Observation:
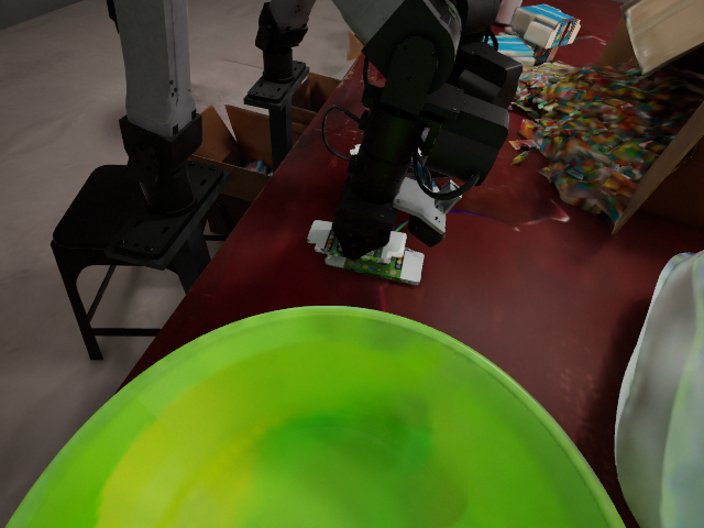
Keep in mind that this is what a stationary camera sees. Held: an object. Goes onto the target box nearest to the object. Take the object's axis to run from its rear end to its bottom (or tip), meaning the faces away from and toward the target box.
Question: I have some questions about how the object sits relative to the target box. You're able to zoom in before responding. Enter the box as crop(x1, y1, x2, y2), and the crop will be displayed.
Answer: crop(220, 150, 470, 400)
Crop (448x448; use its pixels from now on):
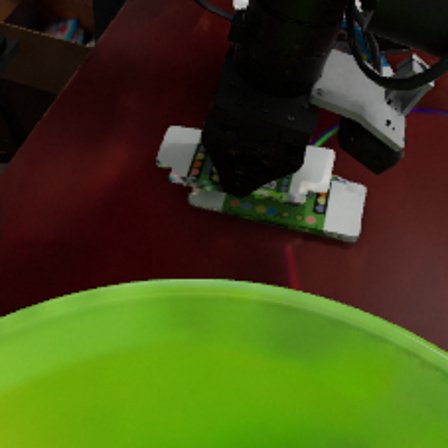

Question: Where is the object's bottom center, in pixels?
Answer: x=243, y=165

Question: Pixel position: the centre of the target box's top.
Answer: x=278, y=190

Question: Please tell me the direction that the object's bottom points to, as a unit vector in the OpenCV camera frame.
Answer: [-0.02, 0.65, 0.76]

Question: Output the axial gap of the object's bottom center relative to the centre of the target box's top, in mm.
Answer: 18.9 mm

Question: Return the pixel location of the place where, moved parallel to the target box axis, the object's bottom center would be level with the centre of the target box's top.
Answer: x=241, y=182

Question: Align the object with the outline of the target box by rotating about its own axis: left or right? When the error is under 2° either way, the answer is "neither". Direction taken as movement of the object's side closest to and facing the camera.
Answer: neither

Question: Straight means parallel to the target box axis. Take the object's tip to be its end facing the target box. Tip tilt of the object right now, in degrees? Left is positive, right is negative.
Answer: -5°

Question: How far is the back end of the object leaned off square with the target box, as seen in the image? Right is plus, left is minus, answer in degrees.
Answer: -5°

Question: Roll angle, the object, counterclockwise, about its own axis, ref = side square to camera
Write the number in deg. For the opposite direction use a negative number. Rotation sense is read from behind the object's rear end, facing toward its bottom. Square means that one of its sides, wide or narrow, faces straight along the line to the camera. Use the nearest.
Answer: -10
